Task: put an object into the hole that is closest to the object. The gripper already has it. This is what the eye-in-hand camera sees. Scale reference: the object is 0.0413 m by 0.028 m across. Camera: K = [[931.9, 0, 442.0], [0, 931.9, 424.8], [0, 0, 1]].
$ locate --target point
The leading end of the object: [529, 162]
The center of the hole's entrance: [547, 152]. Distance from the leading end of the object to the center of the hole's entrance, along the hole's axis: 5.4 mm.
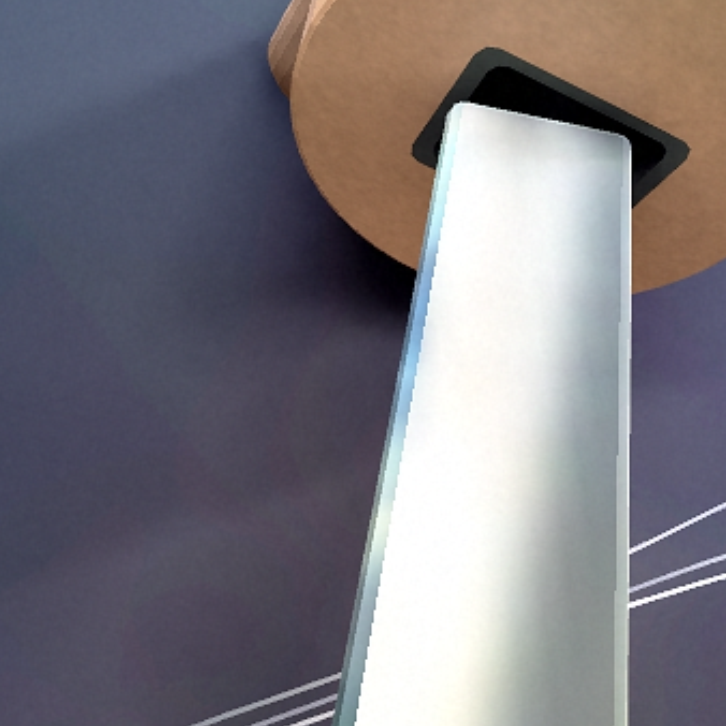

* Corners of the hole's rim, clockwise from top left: [495, 60], [673, 149], [589, 227], [427, 155]
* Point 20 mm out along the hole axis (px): [541, 219]
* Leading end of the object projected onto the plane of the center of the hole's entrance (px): [531, 144]

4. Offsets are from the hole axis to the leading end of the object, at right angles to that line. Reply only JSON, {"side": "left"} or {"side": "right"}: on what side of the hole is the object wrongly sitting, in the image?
{"side": "left"}

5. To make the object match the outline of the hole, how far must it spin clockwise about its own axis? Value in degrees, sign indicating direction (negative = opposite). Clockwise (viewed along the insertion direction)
+19

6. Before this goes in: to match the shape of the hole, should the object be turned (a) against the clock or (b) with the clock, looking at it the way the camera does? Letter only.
b

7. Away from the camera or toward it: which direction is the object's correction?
Away from the camera.

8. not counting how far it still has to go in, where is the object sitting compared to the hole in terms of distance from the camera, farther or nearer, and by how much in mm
nearer, 2.1 mm

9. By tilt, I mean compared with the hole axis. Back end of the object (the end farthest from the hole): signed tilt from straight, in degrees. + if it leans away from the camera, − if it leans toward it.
-8°

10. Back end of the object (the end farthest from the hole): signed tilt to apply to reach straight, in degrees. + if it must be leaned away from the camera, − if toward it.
8°

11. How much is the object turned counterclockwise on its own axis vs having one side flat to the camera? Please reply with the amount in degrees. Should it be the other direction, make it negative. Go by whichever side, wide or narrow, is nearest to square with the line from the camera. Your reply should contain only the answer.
-8
